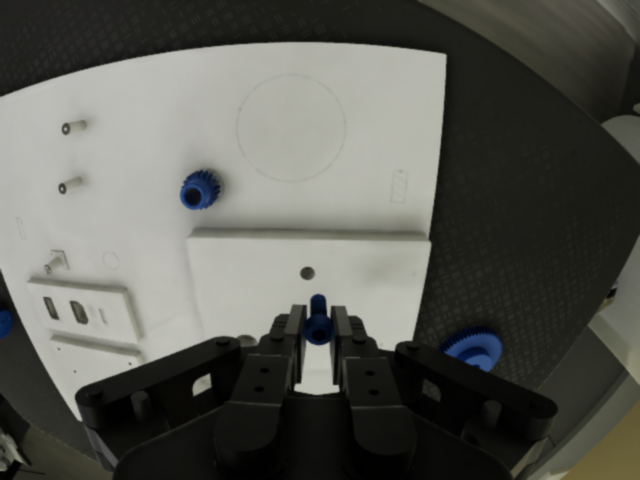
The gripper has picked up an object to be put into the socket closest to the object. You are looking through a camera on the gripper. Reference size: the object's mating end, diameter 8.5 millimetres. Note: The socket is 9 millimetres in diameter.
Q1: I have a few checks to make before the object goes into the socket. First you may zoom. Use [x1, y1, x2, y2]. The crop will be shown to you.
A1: [270, 240, 380, 350]
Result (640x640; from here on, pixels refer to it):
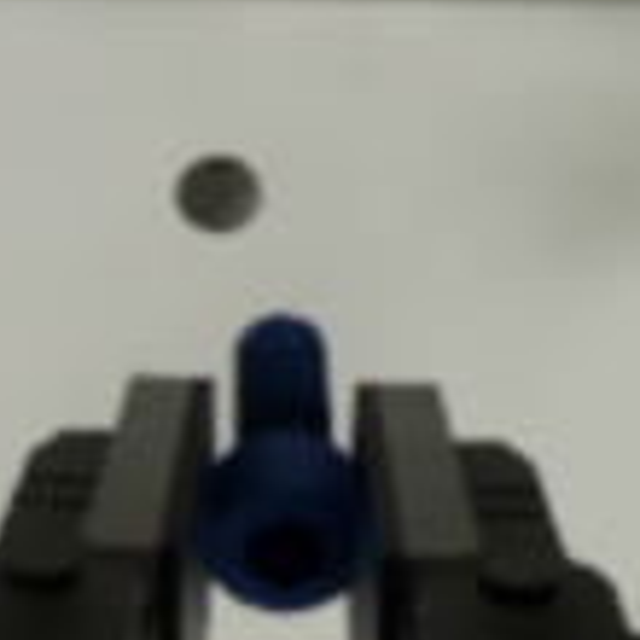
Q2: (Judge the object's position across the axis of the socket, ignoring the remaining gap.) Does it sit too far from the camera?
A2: No.
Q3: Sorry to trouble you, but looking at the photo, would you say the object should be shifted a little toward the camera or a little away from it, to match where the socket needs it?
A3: away
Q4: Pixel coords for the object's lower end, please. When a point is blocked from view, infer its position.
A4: [280, 349]
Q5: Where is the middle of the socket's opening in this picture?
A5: [218, 195]
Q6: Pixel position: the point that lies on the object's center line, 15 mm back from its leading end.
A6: [282, 449]
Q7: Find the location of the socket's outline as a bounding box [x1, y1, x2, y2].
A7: [176, 158, 261, 232]
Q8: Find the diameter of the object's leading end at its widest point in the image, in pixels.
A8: 93
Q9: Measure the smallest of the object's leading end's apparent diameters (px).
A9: 76
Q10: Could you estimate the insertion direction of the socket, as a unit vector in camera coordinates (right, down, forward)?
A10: [-0.01, -0.40, 0.92]
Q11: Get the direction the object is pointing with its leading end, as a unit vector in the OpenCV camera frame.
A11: [-0.02, -0.40, 0.91]
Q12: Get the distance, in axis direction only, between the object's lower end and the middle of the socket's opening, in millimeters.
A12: 32.0
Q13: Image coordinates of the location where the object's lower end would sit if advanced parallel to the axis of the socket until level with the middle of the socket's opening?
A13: [279, 176]
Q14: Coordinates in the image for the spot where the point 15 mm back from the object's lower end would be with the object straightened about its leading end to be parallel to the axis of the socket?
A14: [280, 449]
